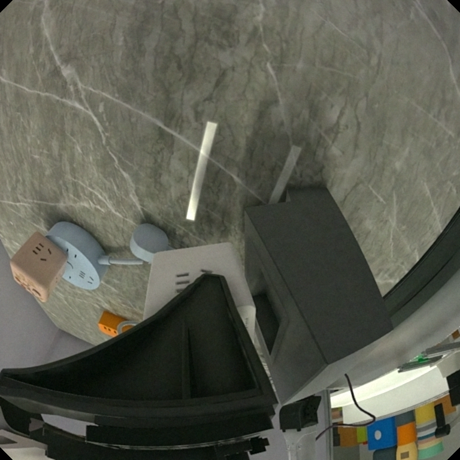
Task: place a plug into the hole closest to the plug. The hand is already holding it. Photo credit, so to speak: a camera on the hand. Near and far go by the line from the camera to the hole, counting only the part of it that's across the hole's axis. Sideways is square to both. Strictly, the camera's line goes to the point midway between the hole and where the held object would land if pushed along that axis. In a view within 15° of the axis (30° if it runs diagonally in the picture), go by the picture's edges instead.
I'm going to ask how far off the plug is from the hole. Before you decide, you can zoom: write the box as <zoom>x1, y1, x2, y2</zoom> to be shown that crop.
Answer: <zoom>160, 170, 400, 410</zoom>
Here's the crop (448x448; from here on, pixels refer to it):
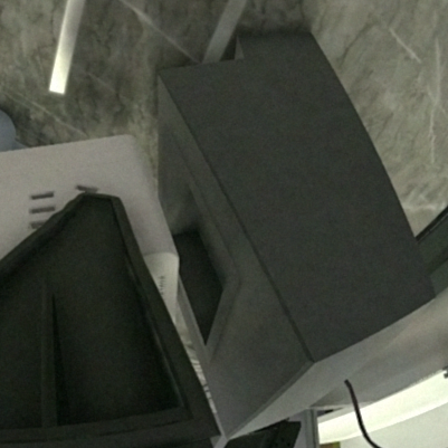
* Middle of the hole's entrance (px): [188, 250]
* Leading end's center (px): [157, 239]
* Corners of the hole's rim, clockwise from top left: [168, 141], [228, 272], [205, 347], [165, 237]
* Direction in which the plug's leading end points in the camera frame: [0.98, -0.14, 0.12]
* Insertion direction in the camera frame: [0.97, -0.16, 0.16]
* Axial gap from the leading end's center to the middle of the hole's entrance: 11.8 mm
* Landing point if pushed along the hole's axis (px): [187, 232]

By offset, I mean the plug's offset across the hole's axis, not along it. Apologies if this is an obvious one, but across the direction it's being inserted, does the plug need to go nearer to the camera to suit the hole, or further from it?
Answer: further

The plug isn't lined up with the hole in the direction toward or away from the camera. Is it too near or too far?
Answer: Too near

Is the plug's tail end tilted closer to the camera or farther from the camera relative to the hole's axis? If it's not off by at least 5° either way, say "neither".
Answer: neither

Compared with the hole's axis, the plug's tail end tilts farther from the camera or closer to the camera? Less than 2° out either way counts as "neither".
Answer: neither

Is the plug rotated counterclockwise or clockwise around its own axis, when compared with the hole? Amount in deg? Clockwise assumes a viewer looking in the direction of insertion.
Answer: 4.7° counterclockwise

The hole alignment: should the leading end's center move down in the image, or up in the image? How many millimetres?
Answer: 6.7 mm down

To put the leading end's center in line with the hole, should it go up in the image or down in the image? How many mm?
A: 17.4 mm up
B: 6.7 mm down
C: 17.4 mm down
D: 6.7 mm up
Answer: B

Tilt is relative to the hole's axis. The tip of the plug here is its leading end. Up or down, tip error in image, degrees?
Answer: Down 1.8°
